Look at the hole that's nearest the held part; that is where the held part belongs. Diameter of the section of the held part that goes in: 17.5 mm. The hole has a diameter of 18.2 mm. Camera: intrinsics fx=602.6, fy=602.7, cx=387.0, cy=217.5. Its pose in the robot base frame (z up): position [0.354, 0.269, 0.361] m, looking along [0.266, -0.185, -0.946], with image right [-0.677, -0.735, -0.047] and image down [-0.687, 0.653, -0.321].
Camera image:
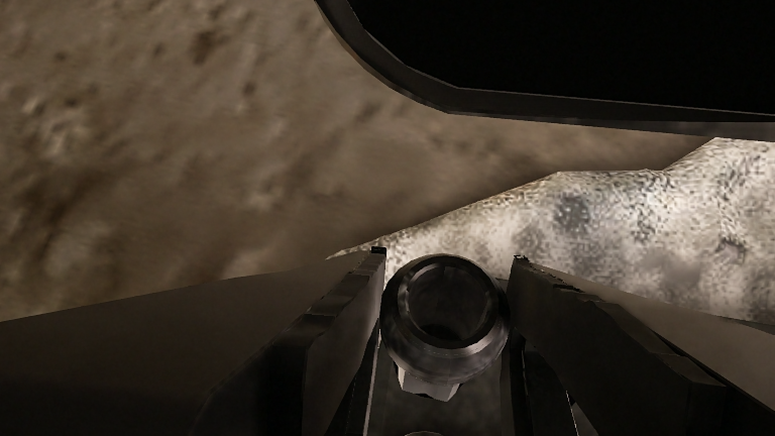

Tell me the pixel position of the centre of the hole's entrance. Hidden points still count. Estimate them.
[432, 357]

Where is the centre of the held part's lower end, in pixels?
[432, 359]

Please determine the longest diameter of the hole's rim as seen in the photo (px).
81 px

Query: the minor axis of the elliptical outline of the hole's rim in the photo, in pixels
79 px

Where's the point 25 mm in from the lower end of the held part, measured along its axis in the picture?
[445, 308]

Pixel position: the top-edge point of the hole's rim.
[431, 317]

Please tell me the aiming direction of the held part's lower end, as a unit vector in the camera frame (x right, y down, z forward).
[-0.02, 0.53, 0.85]

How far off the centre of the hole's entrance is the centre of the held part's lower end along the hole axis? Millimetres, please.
Hard to tell from nearly end-on: roughly 19 to 34 mm. A look from the side would settle it.

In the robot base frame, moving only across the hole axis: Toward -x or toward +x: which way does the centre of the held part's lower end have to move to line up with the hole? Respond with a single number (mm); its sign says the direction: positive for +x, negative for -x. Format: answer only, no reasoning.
2

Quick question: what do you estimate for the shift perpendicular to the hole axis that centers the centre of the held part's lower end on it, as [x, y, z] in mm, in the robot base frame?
[1.6, -2.2, 0.0]

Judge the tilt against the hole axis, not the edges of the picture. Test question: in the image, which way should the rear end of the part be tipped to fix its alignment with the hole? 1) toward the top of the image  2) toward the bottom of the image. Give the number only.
2

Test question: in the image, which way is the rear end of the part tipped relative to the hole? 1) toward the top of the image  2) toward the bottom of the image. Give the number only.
1

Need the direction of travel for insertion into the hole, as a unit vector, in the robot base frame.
[0.00, 0.00, -1.00]

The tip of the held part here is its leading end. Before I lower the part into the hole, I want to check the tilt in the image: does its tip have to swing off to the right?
Yes

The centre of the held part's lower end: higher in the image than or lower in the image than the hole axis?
Lower

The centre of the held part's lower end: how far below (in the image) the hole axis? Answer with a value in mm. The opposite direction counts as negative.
3

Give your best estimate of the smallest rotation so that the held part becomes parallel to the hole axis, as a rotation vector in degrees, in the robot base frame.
[-12, -7, 0]
